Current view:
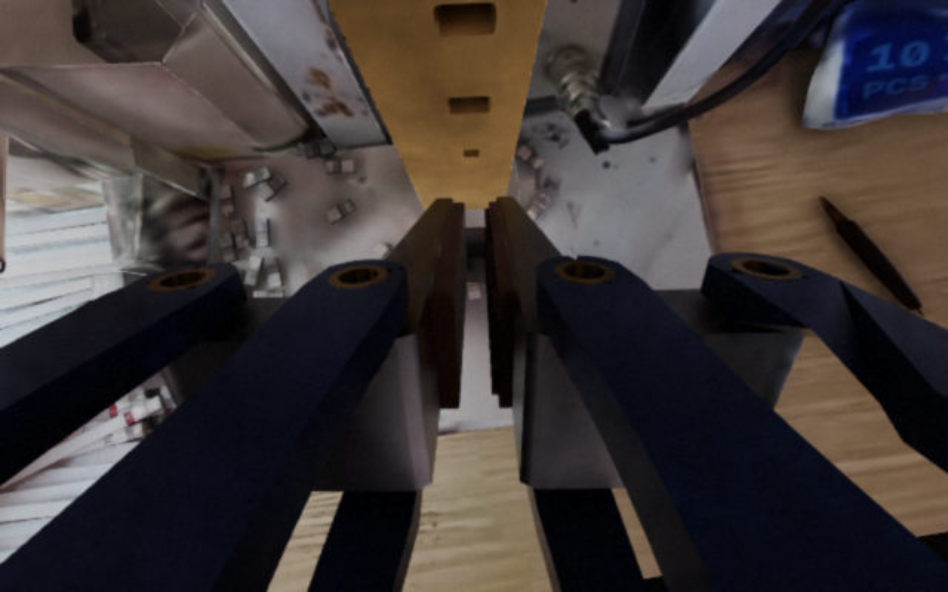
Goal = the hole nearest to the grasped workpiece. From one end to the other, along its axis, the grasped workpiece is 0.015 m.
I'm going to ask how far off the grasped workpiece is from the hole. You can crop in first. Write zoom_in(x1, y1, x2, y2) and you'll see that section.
zoom_in(300, 10, 630, 340)
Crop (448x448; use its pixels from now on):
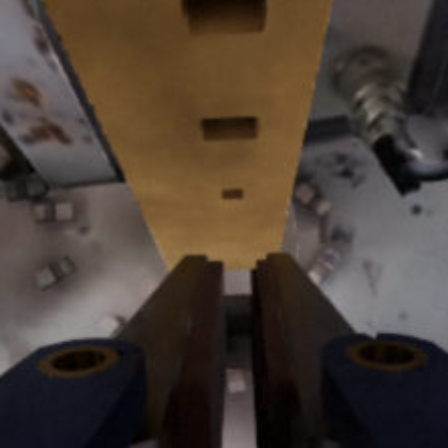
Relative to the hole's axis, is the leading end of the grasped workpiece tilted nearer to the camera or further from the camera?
nearer
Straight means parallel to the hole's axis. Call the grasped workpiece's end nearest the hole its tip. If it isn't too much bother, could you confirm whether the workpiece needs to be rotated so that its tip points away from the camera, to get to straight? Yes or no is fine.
Yes
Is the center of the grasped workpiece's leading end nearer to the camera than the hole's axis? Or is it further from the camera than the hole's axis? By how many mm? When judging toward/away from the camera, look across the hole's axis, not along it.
further, 3.2 mm
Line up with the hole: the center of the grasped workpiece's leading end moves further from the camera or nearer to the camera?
nearer
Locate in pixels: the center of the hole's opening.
(229, 129)
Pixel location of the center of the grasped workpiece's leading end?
(236, 295)
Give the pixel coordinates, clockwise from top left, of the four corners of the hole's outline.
(197, 119), (260, 116), (259, 138), (200, 141)
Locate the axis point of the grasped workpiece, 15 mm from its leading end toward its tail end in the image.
(239, 368)
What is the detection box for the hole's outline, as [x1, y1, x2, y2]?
[197, 116, 260, 141]
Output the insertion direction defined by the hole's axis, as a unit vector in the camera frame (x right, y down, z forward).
[-0.04, -1.00, 0.08]
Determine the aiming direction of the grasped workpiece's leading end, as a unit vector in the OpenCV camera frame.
[-0.04, -1.00, 0.00]
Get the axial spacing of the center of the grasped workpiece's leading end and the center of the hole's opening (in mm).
33.3 mm
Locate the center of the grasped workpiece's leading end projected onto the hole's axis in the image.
(236, 291)
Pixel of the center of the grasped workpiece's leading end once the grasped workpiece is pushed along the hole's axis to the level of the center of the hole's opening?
(229, 138)
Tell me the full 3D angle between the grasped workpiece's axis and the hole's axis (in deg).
4°
